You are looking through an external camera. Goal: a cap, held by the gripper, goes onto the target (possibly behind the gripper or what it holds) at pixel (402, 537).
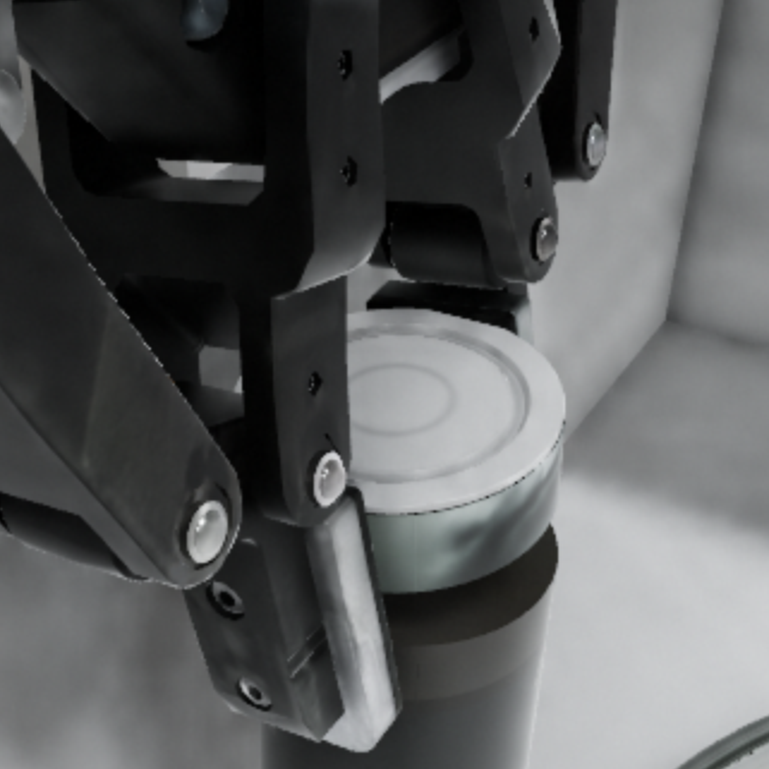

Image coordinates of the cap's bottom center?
(397, 478)
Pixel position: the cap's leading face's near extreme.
(392, 593)
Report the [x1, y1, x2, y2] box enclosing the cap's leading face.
[240, 386, 559, 592]
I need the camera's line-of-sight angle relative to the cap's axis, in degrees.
50 degrees
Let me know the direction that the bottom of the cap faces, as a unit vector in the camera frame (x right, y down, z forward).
[0.08, 0.79, 0.61]
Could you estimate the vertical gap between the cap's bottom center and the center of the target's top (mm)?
9.3 mm
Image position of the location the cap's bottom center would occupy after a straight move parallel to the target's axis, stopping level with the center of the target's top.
(395, 536)
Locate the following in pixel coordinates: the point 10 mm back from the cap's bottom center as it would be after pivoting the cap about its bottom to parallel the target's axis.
(400, 413)
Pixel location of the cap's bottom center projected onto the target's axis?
(405, 480)
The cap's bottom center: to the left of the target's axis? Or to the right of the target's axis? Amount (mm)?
Left, 1.0 mm
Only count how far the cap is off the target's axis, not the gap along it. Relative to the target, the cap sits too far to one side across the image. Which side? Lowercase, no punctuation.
left
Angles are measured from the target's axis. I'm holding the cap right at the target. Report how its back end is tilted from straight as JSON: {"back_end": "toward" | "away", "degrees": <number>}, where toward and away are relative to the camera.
{"back_end": "toward", "degrees": 4}
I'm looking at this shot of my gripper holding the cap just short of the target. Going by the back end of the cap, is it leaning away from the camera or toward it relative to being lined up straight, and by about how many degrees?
Toward the camera, 4°
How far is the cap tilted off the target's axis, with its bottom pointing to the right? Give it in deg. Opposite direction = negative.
+3
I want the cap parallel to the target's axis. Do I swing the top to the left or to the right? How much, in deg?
Right, 3 degrees
